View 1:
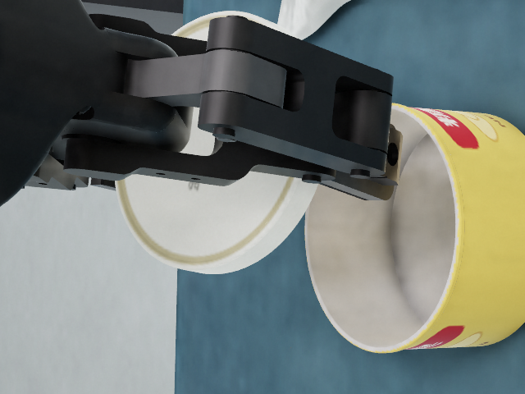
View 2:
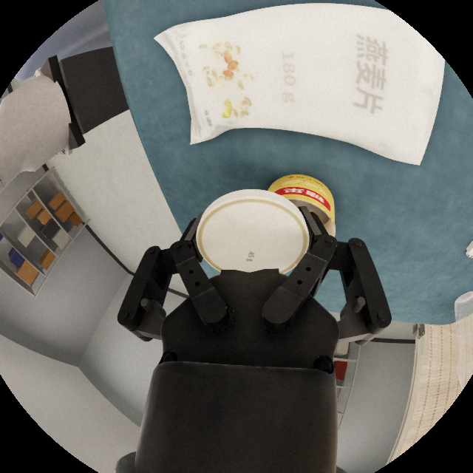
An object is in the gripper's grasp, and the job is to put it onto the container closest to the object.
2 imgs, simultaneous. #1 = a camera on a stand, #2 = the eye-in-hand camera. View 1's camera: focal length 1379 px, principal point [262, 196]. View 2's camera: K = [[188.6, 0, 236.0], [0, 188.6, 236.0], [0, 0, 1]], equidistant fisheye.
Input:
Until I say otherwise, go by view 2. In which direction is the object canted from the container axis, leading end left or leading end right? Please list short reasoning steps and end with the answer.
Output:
Leading end at [252, 238]
10 mm back along its center line: [252, 248]
If it were straight, that would be at [248, 249]
The difference has a component of 3.7 px right
At about 1.51 px/mm, that's 3.7 / 1.51 = 2.5 mm
Its rear end leans asin(2.5 / 10) = 14° that way, so its leading end points left
Answer: left
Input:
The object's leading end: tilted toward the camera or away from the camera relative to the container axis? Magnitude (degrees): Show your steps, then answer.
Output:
Leading end at [252, 238]
10 mm back along its center line: [252, 248]
If it were straight, that would be at [248, 249]
The difference has a component of 1.6 px toward the camera
At about 0.86 px/mm, that's 1.6 / 0.86 = 1.9 mm
Its rear end leans asin(1.9 / 10) = 11° that way, so its leading end points away from the camera
Answer: away, 11°
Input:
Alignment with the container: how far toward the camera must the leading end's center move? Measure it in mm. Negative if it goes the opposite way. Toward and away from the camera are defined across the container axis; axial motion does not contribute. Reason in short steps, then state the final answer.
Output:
View 2: leading end at [252, 238], container at [294, 231]
View 1: leading end at [226, 145], container at [375, 227]
Let g be the gap along the axis, d the offset away from view 2's camera, and s the offset to the right in view 2
s ≈ -29.8 mm
In view 2 it looks 10.5 mm out along the axis: 0.74 g + 0.67 d + 0.08 s = 10.5
In view 1 it looks -23.0 mm across the axis (down is positive): 0.99 d + 0.15 s = -23.0
Solving: g = 34.4 mm, d = -18.7 mm
Answer: -18.7
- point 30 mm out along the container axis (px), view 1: [289, 225]
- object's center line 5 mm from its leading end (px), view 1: [214, 141]
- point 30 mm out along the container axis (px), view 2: [288, 259]
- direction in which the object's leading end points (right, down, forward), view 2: [0.09, -0.66, 0.75]
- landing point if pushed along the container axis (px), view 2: [264, 206]
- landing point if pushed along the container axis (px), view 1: [322, 150]
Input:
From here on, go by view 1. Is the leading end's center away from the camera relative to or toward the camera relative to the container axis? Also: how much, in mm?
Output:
away, 27.4 mm
